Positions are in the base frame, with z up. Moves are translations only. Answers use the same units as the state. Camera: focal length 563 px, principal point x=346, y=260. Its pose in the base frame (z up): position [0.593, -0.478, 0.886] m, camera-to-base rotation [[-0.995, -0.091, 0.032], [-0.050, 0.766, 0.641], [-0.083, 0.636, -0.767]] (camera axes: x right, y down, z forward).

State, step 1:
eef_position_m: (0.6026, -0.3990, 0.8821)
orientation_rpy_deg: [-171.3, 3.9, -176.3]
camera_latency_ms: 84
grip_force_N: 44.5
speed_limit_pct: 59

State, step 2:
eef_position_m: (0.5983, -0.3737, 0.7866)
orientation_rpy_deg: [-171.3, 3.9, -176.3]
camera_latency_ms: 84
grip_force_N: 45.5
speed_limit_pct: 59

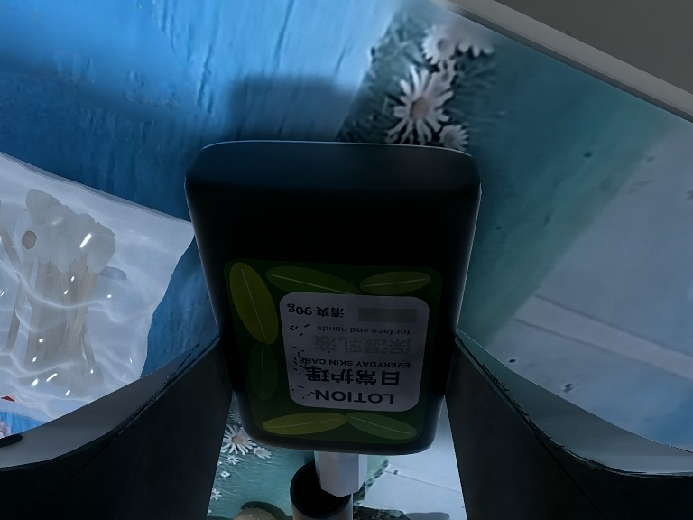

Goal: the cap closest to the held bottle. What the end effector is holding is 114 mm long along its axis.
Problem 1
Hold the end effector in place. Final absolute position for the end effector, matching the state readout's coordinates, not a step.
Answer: (0.5983, -0.3737, 0.7866)
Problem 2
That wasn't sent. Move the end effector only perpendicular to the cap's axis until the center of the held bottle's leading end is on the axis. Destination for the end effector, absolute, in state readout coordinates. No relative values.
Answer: (0.6053, -0.3733, 0.7873)
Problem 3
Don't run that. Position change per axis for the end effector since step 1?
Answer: (-0.0043, 0.0253, -0.0955)
